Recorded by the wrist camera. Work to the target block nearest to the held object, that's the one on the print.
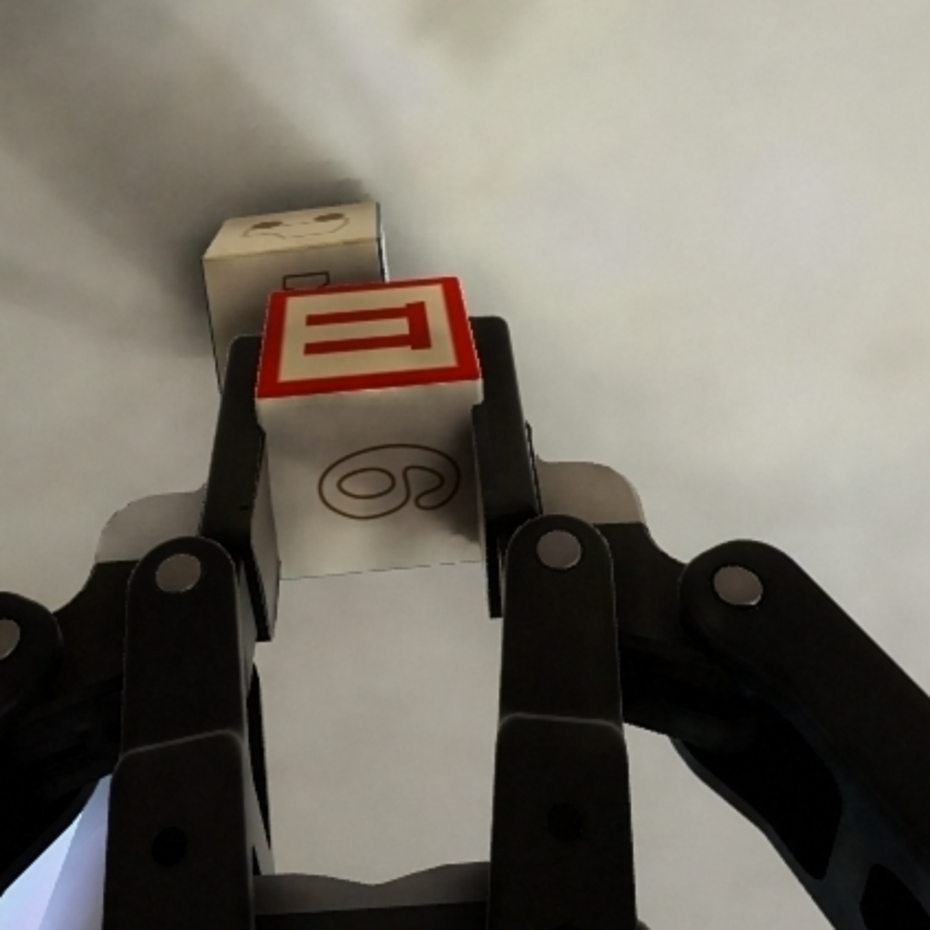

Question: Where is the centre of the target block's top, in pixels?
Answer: (301, 335)
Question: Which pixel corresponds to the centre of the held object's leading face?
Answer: (371, 365)
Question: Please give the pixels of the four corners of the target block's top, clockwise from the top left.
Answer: (197, 258), (380, 235), (402, 410), (223, 432)
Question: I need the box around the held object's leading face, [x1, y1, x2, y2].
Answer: [268, 273, 467, 452]
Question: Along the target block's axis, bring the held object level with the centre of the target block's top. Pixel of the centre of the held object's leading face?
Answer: (371, 352)
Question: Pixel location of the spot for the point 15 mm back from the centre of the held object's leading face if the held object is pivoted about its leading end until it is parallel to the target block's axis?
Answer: (370, 401)
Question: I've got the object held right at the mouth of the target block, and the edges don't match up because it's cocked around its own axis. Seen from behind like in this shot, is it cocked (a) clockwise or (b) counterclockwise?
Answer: a
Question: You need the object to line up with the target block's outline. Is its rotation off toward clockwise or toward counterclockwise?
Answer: It's off toward clockwise.
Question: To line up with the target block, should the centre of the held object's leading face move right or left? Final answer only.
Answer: left
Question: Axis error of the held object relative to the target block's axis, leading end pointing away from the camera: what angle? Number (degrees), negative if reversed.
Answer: -11
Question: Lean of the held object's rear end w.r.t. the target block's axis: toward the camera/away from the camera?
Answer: away
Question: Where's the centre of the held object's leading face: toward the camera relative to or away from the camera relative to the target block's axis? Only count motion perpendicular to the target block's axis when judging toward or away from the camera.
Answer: away
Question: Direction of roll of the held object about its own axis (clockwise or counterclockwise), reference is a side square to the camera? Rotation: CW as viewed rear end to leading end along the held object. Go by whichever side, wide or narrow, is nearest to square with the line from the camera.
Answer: counterclockwise
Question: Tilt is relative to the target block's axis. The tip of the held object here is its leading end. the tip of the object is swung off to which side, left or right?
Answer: left
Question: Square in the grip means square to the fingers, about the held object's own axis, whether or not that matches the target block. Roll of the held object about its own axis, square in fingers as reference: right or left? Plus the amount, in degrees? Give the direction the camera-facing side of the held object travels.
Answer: 0°
